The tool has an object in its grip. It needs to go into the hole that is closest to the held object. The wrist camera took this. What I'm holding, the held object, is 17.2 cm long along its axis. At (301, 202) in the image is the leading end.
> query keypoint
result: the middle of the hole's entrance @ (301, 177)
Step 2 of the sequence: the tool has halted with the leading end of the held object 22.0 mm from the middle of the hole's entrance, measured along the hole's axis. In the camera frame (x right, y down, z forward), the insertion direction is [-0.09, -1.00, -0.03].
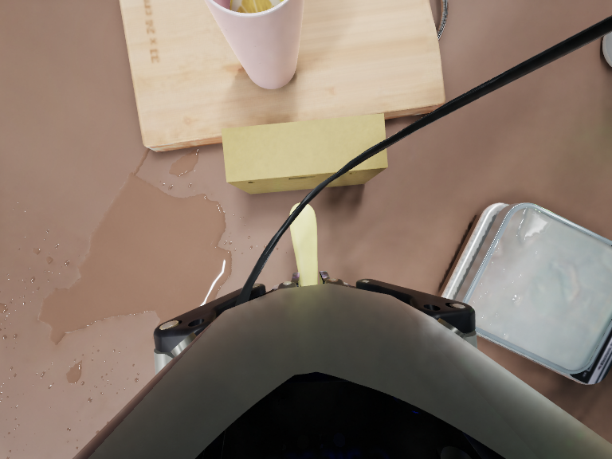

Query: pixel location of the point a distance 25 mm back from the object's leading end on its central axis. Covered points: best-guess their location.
(303, 231)
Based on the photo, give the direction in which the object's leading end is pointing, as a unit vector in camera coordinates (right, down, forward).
[-0.09, -1.00, -0.01]
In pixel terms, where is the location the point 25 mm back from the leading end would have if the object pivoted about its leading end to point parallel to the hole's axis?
(303, 231)
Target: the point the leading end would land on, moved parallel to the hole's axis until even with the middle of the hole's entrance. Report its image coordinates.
(298, 176)
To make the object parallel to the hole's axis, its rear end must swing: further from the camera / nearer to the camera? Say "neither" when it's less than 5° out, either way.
neither
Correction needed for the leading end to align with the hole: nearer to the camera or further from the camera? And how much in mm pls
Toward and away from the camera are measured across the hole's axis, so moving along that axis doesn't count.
Hard to tell from this view: probably between 5 mm nearer and 11 mm further. A closer look or another angle would help.
